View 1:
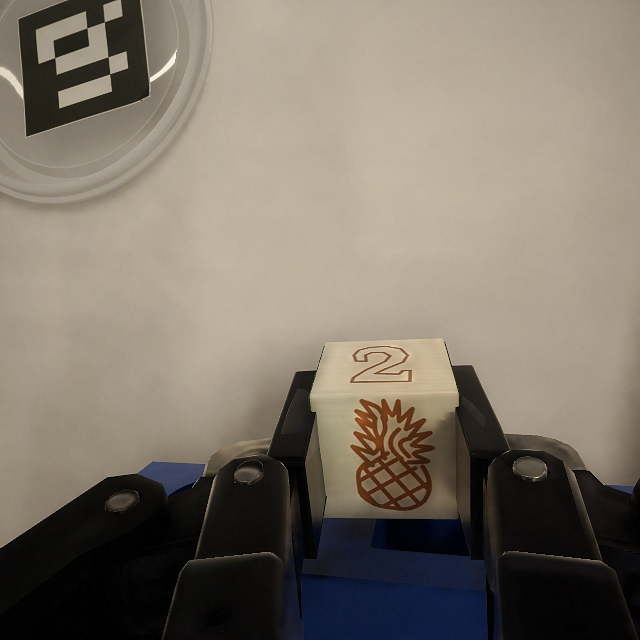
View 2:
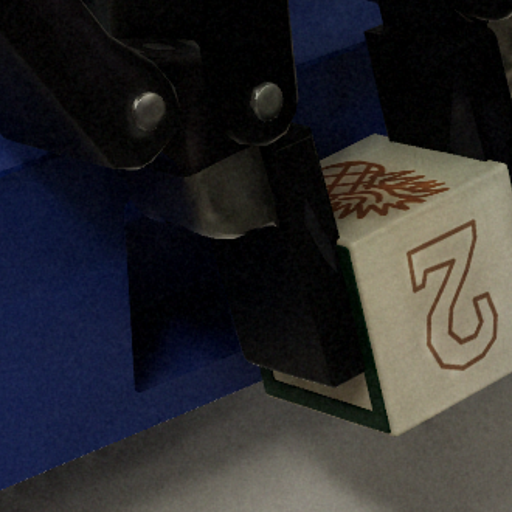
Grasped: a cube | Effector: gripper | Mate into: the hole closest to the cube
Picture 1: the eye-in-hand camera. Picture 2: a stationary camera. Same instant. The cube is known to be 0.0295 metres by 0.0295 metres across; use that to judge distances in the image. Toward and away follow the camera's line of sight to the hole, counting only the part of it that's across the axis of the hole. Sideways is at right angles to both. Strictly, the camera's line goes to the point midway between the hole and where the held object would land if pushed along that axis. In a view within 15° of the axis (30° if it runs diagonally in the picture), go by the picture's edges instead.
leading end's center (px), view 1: [388, 477]
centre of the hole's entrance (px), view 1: [443, 516]
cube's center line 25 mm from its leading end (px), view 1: [383, 382]
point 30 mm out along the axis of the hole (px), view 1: [441, 391]
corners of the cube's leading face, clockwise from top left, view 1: [332, 444], [445, 443], [460, 520], [319, 519]
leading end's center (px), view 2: [320, 263]
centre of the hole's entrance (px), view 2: [214, 266]
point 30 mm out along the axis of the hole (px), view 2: [348, 339]
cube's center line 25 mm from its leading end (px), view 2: [431, 294]
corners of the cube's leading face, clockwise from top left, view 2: [217, 209], [376, 130], [417, 315], [263, 397]
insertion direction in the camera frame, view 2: [-0.64, -0.32, 0.70]
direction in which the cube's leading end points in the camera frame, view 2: [-0.63, -0.15, 0.76]
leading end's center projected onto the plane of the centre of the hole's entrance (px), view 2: [283, 244]
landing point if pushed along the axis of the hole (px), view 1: [389, 511]

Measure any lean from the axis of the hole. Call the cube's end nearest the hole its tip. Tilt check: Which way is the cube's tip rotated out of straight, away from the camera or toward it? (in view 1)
The tip is rotated 10° away from the camera.

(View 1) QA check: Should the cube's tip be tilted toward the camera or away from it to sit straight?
The tip should be tilted 10° toward the camera.

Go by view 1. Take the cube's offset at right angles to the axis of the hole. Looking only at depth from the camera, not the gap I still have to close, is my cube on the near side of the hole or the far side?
It's on the far side.

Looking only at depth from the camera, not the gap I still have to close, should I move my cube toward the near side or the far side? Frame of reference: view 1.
Toward the near side.

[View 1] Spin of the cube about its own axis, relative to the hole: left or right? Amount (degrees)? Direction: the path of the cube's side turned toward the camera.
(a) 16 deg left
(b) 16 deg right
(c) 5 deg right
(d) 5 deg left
c

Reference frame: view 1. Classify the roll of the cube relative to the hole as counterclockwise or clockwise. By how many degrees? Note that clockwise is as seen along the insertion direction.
counterclockwise, 5 deg

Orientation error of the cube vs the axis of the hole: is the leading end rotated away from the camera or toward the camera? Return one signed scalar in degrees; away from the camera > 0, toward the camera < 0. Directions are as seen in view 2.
+7
